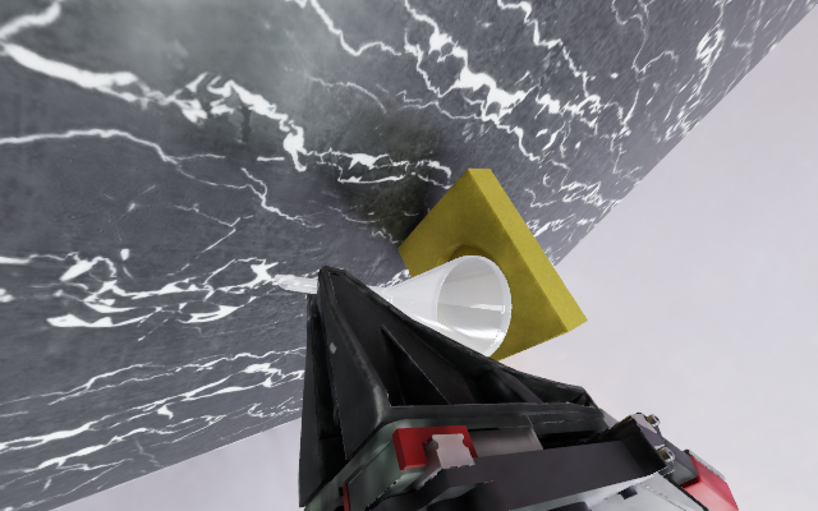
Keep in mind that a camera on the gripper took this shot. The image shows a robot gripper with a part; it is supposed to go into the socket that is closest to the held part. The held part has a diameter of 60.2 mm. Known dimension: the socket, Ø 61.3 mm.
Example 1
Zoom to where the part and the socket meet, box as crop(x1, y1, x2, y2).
crop(230, 101, 640, 511)
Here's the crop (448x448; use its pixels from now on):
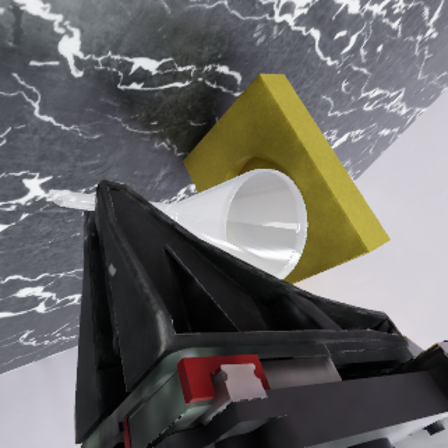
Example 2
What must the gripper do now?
Swing the part's rear end 19° toward the bottom of the picture, pivoting on its leading end. Shift the part 8.9 mm toward the top of the picture and 7.9 mm away from the viewer. Then guide it straight in.
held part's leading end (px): (261, 225)
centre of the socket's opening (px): (259, 208)
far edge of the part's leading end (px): (225, 236)
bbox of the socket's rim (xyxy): [222, 155, 305, 261]
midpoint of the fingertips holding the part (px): (126, 197)
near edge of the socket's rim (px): (300, 193)
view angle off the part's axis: 46°
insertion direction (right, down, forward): [0.77, -0.14, 0.62]
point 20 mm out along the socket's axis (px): (234, 216)
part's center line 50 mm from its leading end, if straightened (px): (186, 252)
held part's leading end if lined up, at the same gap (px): (245, 213)
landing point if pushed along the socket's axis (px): (274, 220)
